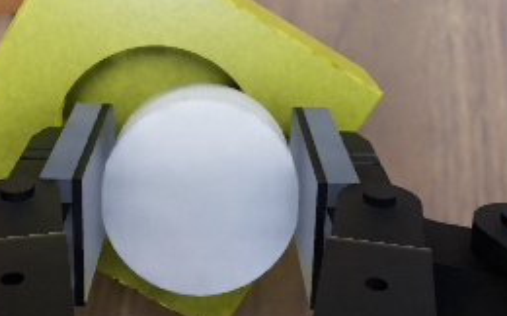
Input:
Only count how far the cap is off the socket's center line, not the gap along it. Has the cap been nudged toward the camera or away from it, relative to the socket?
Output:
Away from it

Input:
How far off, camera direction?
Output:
3.5 mm too far from the camera.

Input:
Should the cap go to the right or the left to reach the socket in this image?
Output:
The left

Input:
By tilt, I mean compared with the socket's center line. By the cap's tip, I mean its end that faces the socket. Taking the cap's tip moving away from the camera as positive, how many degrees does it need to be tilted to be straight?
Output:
-6°

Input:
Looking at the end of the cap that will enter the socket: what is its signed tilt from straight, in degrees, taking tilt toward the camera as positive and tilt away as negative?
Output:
-6°

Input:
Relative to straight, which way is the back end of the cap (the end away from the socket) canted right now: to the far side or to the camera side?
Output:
Camera side
